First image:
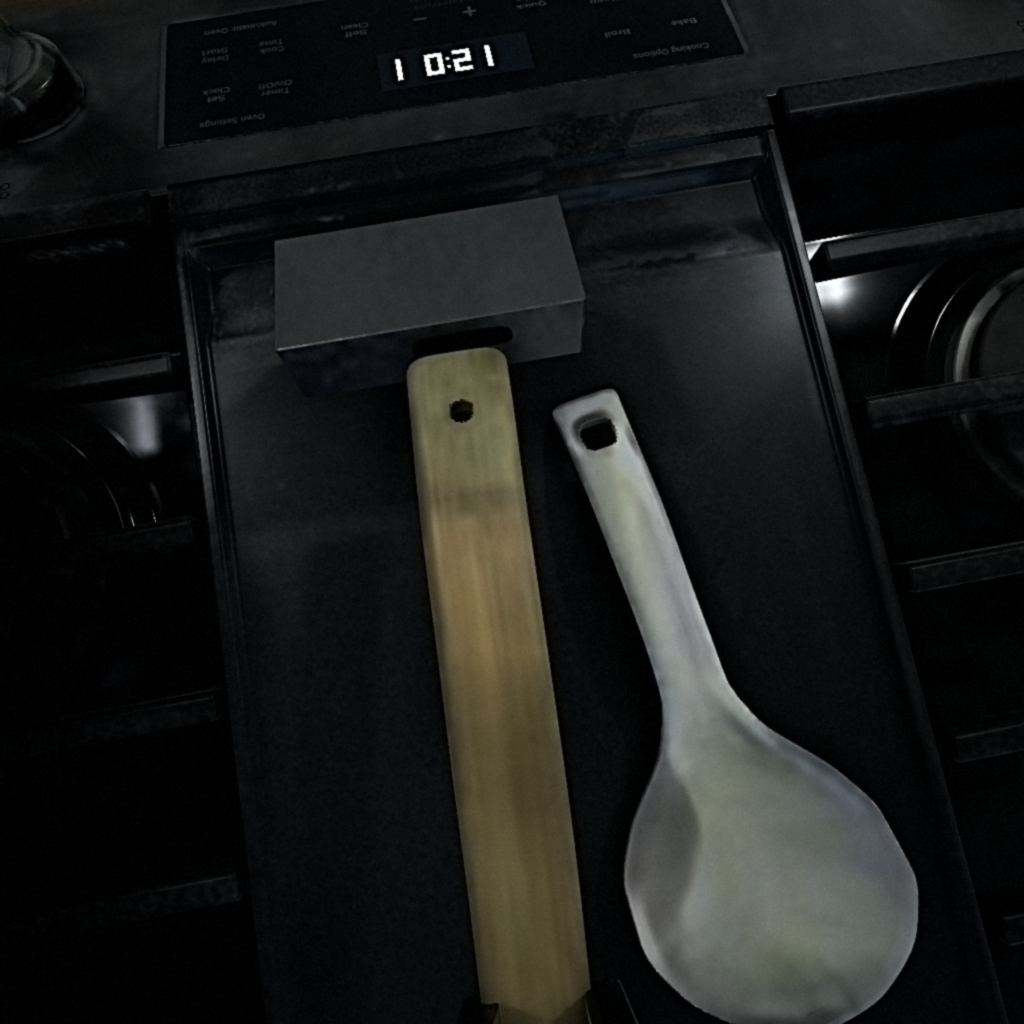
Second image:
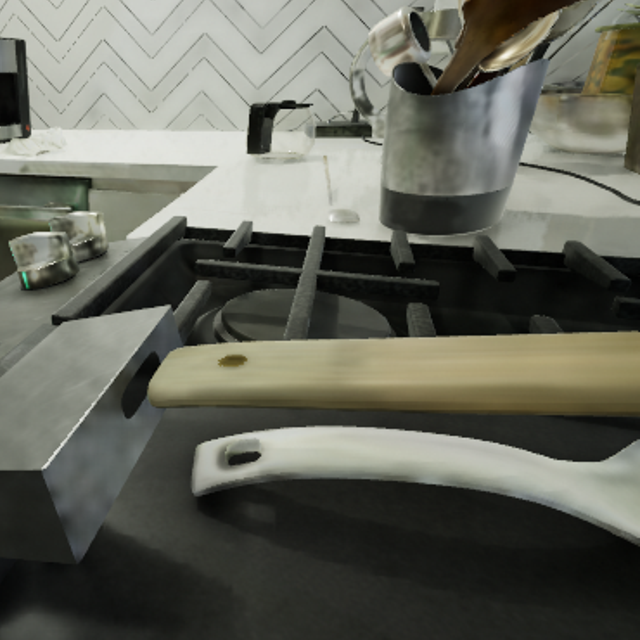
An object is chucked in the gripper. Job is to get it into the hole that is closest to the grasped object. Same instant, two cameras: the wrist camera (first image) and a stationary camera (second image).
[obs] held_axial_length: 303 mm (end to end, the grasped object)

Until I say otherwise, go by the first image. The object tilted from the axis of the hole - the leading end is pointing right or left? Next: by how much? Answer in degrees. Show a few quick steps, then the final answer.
Leading end at (455, 357)
50 mm back along its center line: (480, 536)
If it were straight, that would be at (482, 531)
The difference has a component of 2.9 px left
At about 4.34 px/mm, that's 2.9 / 4.34 = 0.7 mm
Its rear end leans asin(0.7 / 50) = 1° that way, so its leading end points right
So: Right, 1°

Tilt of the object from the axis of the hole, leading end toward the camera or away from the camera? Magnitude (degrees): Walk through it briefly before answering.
If it were straight, the object would be seen about 51° from end-on
It's seen about 55° from end-on
Its rear end leans 55 - 51 = 4° away from the camera, so its leading end points toward the camera
So: Toward, 4°

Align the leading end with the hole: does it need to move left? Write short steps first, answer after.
Leading end at (455, 357), hole at (461, 341)
Gap along the axis ≈ 7.0 mm
Pushed straight in, it lands at (452, 336)
Its miss has a component of 8.9 px left
Scale that way ≈ 3.73 px/mm
Offset = 8.9 / 3.73 = 2.4 mm
So: No

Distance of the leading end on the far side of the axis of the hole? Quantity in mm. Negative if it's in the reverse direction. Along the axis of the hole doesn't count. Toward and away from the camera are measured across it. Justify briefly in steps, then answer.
The first image: leading end at (455, 357), hole at (461, 341)
The second image: leading end at (162, 375), hole at (142, 382)
Let g be the gap along the axis, d the offset away from the first image's camera, and s the offset to the right in the first image
s ≈ -2.4 mm
In the first image it looks 3.7 mm out along the axis: 0.76 g + 0.65 d + 0.01 s = 3.7
In the second image it looks -1.3 mm across the axis (down is positive): 0.91 d - 0.42 s = -1.3
Solving: g = 7.1 mm, d = -2.5 mm
So: -2.5
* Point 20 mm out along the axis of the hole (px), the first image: (471, 402)
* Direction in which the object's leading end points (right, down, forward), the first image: [-0.15, -0.92, 0.35]
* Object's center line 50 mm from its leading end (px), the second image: (392, 369)
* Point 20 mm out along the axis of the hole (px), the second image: (218, 375)
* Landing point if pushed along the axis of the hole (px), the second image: (136, 377)

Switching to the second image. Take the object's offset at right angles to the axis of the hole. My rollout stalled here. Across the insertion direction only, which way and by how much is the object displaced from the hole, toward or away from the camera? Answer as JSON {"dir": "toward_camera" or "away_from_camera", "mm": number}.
{"dir": "toward_camera", "mm": 3.2}

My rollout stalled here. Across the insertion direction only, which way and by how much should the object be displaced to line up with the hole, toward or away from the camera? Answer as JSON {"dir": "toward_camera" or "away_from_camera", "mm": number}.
{"dir": "away_from_camera", "mm": 3.2}

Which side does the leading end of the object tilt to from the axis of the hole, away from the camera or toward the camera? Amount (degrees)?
Toward, 1°
